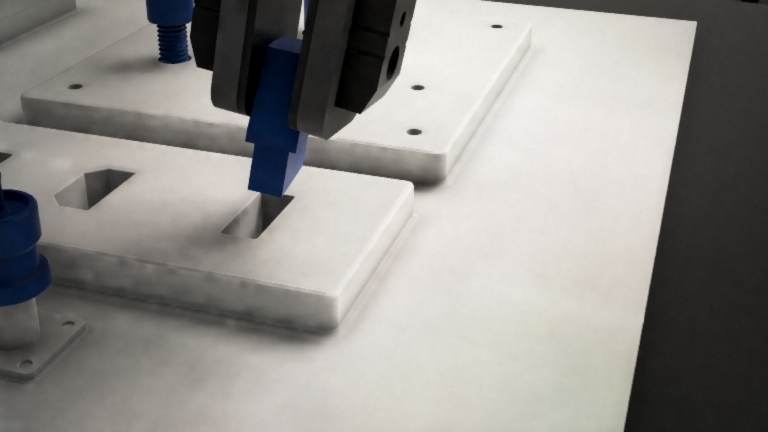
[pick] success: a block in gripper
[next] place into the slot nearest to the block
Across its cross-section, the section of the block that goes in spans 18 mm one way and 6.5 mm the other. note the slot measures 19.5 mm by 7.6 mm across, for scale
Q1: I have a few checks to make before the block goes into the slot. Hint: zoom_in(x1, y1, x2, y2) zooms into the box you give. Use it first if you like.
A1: zoom_in(90, 0, 410, 320)
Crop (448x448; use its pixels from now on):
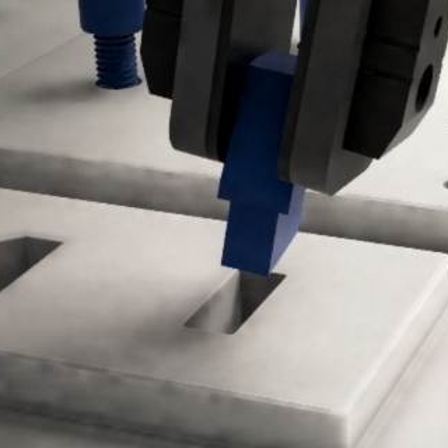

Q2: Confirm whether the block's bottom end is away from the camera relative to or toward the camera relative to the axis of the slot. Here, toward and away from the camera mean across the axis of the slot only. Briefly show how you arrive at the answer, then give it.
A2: Lower end at [260, 247], slot at [236, 299]
Gap along the axis ≈ 8.6 mm
Pushed straight in, it lands at [262, 303]
Its miss has a component of 5.9 px toward the camera
Scale that way ≈ 3.22 px/mm
Offset = 5.9 / 3.22 = 1.8 mm
Answer: toward

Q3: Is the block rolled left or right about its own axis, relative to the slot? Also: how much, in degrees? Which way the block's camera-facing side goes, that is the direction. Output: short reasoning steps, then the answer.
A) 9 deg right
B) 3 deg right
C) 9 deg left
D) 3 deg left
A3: Across its lower end, its midline runs from [238, 242] to [283, 253]
Matched to the slot, that would run from [239, 240] to [282, 254]
So it's rolled about 9° right
Answer: A

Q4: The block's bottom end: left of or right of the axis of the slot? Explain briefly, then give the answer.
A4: Lower end at [260, 247], slot at [236, 299]
Gap along the axis ≈ 8.6 mm
Pushed straight in, it lands at [262, 303]
Its miss has a component of 26.3 px right
Scale that way ≈ 7.21 px/mm
Offset = 26.3 / 7.21 = 3.6 mm
Answer: right

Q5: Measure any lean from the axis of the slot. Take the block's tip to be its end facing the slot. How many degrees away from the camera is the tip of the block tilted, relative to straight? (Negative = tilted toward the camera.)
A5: -2°

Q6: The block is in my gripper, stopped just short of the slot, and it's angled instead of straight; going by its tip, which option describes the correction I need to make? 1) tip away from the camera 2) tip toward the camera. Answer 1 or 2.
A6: 1

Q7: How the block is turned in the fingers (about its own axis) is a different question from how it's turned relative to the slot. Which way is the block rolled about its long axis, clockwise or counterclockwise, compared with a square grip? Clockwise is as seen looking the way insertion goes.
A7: counterclockwise

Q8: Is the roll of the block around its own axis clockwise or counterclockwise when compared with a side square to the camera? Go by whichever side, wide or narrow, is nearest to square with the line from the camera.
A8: clockwise
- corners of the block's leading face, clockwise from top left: [254, 220], [298, 231], [268, 276], [220, 265]
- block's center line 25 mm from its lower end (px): [289, 71]
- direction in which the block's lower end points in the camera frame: [-0.19, 0.90, 0.40]
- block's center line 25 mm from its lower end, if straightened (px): [254, 71]
